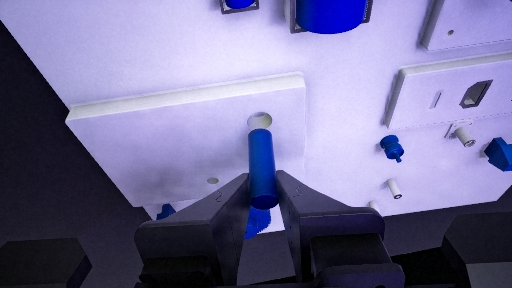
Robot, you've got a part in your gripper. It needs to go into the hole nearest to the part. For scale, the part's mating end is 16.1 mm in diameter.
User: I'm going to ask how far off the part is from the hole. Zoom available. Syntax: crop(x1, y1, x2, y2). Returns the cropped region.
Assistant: crop(190, 100, 330, 240)
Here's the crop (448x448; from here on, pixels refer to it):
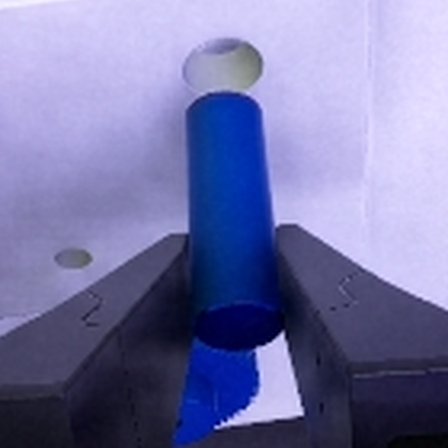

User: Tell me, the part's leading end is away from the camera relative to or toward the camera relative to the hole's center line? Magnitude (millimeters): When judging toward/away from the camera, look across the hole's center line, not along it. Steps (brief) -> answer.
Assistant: Leading end at [223, 116], hole at [223, 69]
Gap along the axis ≈ 9.2 mm
Pushed straight in, it lands at [219, 85]
Its miss has a component of 14.9 px away from the camera
Scale that way ≈ 3.43 px/mm
Offset = 14.9 / 3.43 = 4.3 mm
So: 4.3 mm away

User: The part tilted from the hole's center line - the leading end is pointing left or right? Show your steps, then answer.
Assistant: Leading end at [223, 116]
30 mm back along its center line: [231, 235]
If it were straight, that would be at [240, 234]
The difference has a component of 9.2 px left
At about 5.45 px/mm, that's 9.2 / 5.45 = 1.7 mm
Its tail end leans asin(1.7 / 30) = 3° that way, so its leading end points right
So: Right

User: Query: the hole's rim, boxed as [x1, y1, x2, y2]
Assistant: [182, 39, 263, 98]

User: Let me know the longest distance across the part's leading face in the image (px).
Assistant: 78

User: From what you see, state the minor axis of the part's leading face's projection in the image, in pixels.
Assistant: 53

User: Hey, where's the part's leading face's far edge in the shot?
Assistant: [227, 142]

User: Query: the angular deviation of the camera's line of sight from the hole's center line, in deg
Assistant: 44

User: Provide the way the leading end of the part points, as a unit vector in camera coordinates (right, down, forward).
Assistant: [-0.04, -0.74, 0.67]

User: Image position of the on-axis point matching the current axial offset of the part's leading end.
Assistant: [227, 101]

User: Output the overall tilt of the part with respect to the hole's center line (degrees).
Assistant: 3

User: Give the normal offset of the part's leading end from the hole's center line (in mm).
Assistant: 4.5
